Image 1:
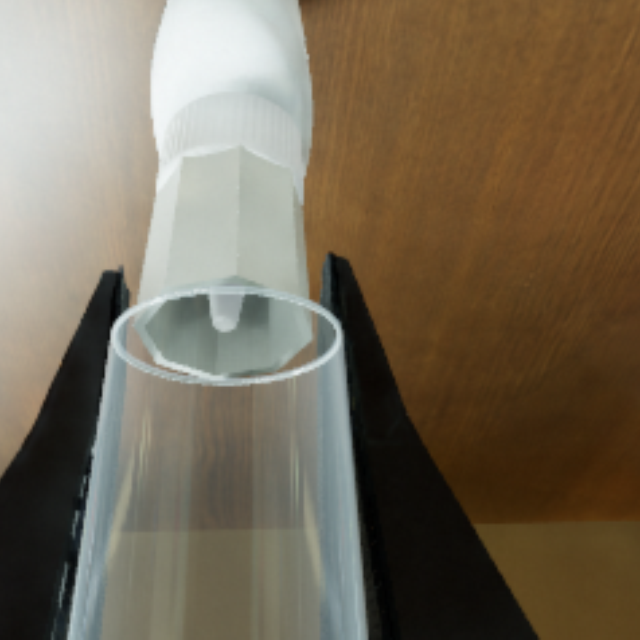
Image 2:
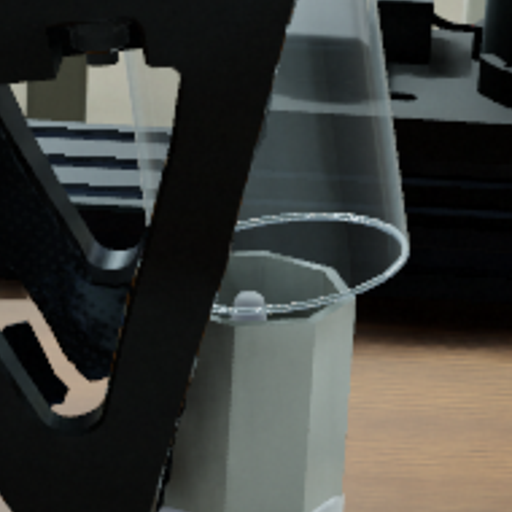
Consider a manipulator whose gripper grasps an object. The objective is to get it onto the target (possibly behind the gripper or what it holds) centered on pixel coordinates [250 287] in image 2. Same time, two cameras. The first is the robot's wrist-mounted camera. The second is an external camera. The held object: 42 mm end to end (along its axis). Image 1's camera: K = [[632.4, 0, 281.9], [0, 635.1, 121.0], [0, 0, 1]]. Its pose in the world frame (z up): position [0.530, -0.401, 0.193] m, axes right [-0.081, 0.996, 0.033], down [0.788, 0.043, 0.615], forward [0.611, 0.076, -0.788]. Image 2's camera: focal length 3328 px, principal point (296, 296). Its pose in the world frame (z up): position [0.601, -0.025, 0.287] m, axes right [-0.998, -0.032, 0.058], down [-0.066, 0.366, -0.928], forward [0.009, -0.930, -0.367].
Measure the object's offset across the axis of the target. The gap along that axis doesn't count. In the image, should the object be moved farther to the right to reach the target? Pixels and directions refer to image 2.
No
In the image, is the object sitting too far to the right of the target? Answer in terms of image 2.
Yes
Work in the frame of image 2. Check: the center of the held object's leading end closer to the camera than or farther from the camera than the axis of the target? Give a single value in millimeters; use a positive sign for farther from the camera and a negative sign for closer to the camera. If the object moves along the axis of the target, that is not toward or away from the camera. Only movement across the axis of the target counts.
-1
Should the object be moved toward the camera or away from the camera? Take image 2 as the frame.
away from the camera
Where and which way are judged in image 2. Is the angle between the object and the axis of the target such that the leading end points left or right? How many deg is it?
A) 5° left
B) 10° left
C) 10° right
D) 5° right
C
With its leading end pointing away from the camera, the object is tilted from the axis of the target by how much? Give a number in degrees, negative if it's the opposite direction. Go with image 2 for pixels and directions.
0
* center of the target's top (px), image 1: (224, 332)
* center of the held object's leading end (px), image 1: (228, 339)
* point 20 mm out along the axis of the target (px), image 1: (218, 481)
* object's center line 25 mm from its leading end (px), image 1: (222, 563)
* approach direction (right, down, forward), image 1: [-0.03, -0.61, 0.79]
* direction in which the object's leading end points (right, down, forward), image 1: [-0.03, -0.75, 0.66]
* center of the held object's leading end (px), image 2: (282, 264)
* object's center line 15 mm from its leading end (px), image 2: (266, 148)
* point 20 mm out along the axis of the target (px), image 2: (259, 131)
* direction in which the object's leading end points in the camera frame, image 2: [0.12, 0.92, 0.37]
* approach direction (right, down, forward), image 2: [-0.06, 0.93, 0.37]
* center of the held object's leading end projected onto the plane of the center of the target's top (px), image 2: (280, 291)
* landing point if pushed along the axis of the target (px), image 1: (229, 317)
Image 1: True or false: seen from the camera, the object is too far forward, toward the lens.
True
